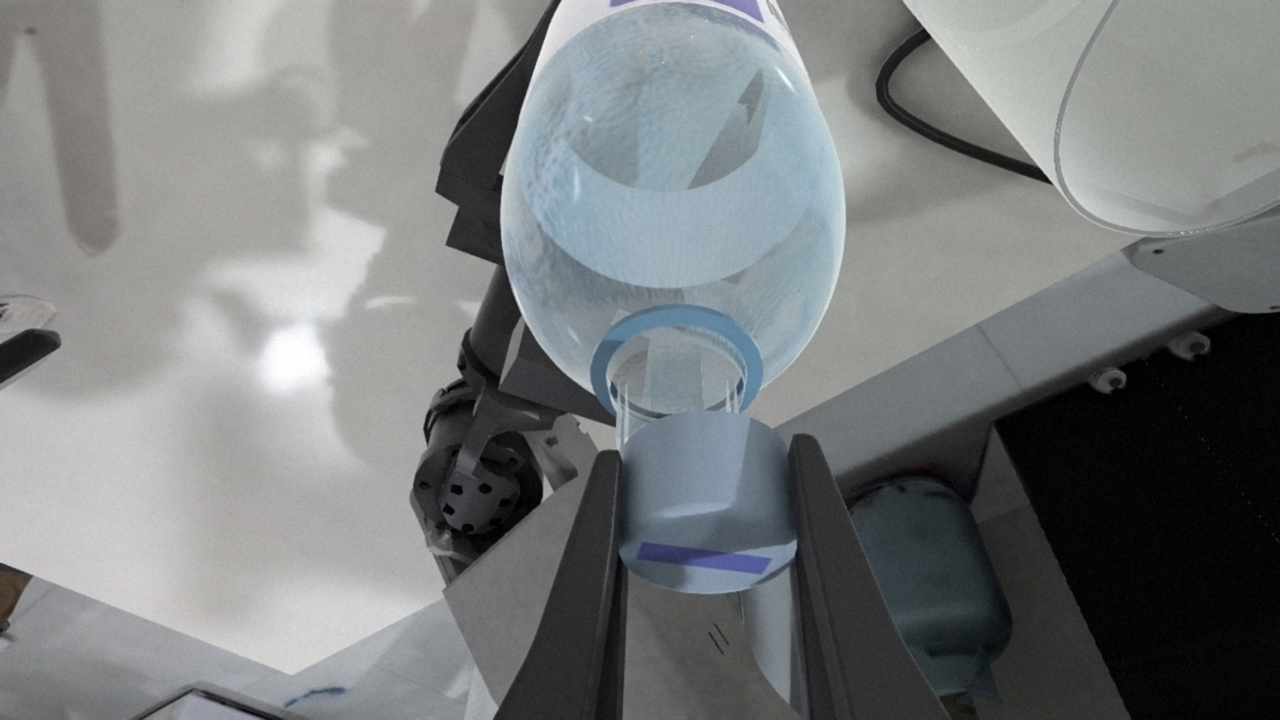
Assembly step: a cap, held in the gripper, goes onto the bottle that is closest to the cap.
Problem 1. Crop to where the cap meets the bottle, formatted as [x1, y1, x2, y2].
[580, 320, 860, 600]
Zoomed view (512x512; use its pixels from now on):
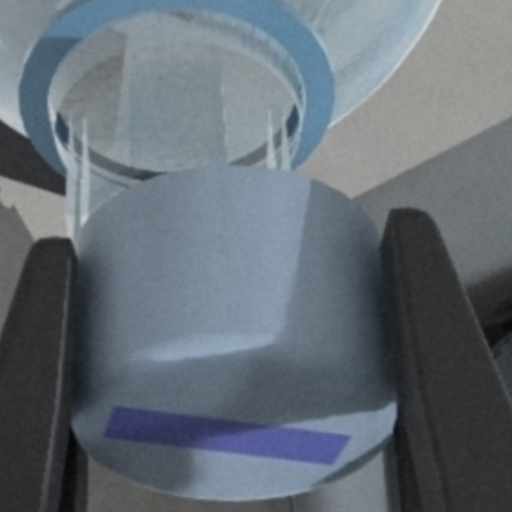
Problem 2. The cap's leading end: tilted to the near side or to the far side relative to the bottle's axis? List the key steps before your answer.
If it were straight, the cap would be seen about 51° from end-on
It's seen about 55° from end-on
Its tail end leans 55 - 51 = 4° to the far side, so its leading end points to the near side
=> near side
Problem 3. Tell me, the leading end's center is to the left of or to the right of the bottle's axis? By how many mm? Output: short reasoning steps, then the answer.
Leading end at x=226, y=261, bottle at x=180, y=242
Gap along the axis ≈ 2.0 mm
Pushed straight on, it lands at x=225, y=245
Its miss has a component of 44.5 px right
Scale that way ≈ 10.66 px/mm
Offset = 44.5 / 10.66 = 4.2 mm
=> 4.2 mm right
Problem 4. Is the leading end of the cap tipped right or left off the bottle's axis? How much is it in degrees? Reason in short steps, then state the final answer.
Leading end at x=226, y=261
10 mm back along its center line: x=230, y=356
If it were straight, that would be at x=232, y=351
The difference has a component of 2.6 px left
At about 11.46 px/mm, that's 2.6 / 11.46 = 0.2 mm
Its tail end leans asin(0.2 / 10) = 1° that way, so its leading end points right
=> 1° right
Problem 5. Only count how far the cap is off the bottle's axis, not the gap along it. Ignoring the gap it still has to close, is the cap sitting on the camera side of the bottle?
No
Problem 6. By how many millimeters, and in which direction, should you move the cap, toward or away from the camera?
0.7 mm toward the camera
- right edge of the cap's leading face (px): x=382, y=258
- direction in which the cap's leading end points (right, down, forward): [0.03, -0.73, 0.68]
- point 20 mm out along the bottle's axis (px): x=187, y=428
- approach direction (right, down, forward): [0.01, -0.67, 0.74]
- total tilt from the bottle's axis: 5°
